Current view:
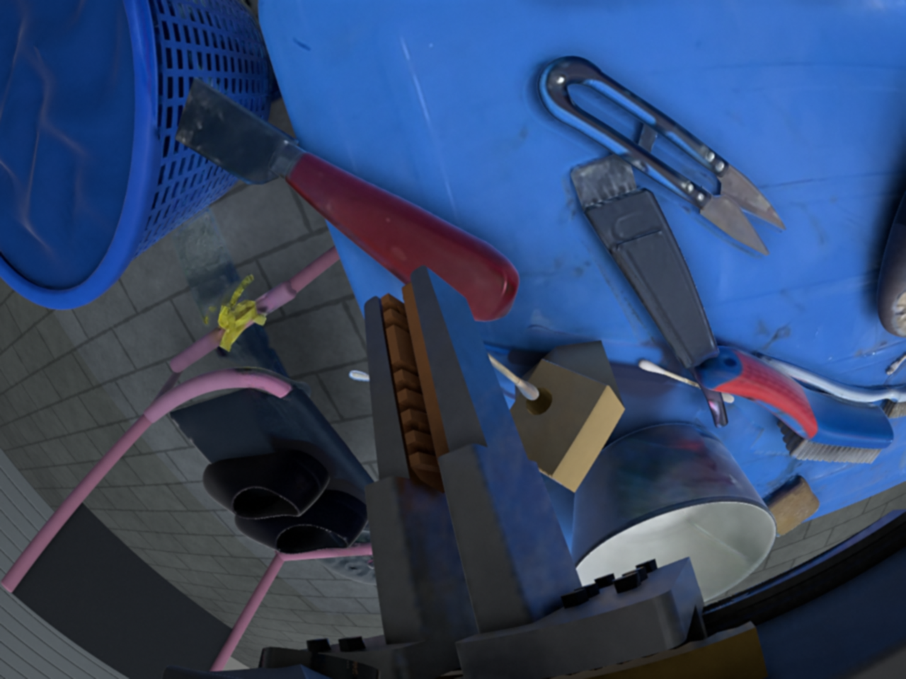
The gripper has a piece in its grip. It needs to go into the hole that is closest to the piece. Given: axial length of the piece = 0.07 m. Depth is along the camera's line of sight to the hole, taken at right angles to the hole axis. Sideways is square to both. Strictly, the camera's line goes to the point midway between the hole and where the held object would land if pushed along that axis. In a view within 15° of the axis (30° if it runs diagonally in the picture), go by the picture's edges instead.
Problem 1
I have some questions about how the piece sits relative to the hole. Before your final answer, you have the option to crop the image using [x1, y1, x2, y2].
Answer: [460, 310, 580, 430]
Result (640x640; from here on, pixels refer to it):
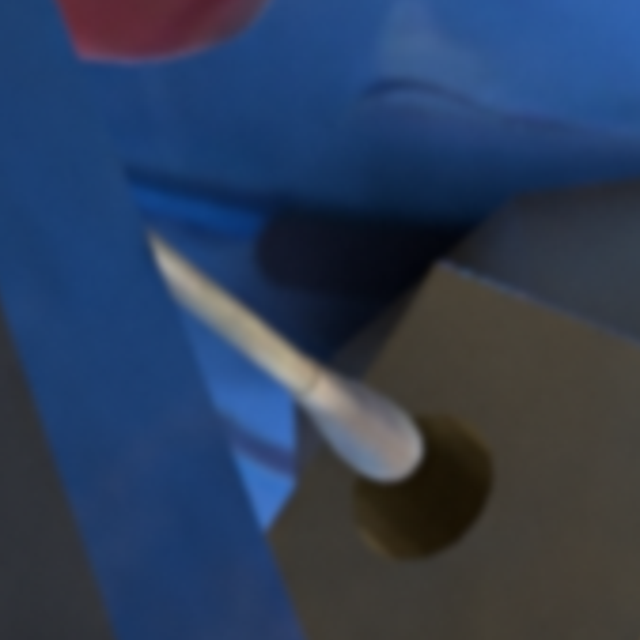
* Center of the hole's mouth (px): (422, 486)
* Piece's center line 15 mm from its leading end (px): (300, 376)
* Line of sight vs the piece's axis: 29 degrees
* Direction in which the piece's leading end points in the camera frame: [0.53, 0.41, 0.74]

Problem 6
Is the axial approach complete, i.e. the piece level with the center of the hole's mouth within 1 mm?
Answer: No
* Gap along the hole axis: 7 mm
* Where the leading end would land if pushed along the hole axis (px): (447, 502)

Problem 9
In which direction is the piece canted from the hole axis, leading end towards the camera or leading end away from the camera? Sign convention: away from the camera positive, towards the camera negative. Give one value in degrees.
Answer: 8

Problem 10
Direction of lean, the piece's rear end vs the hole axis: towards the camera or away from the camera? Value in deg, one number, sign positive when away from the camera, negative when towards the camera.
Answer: -8

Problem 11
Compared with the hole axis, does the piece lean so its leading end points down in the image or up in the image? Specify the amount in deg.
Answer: 3 degrees up

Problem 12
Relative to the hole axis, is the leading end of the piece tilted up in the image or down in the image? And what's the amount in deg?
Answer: 3 degrees up

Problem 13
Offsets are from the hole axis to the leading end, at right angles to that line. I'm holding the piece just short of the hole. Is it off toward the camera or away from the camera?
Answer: It's off toward the camera.

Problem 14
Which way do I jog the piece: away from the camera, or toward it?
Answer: away
